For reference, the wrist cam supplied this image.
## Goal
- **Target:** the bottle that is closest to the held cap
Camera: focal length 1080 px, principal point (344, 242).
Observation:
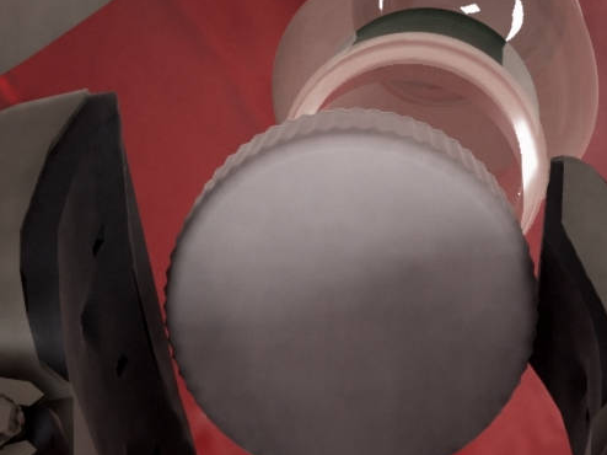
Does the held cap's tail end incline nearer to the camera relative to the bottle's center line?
yes
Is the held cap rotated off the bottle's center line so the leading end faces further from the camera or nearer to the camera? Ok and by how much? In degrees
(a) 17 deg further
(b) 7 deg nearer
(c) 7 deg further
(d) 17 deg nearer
c
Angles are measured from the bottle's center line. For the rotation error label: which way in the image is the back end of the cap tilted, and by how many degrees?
Right, 5°
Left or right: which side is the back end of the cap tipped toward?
Right
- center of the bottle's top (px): (409, 175)
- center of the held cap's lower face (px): (352, 281)
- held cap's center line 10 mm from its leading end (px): (350, 308)
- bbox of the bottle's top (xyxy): [281, 46, 539, 293]
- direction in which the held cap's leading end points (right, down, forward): [0.03, -0.26, 0.97]
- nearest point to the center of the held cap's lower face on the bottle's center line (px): (377, 283)
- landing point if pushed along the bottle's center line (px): (390, 173)
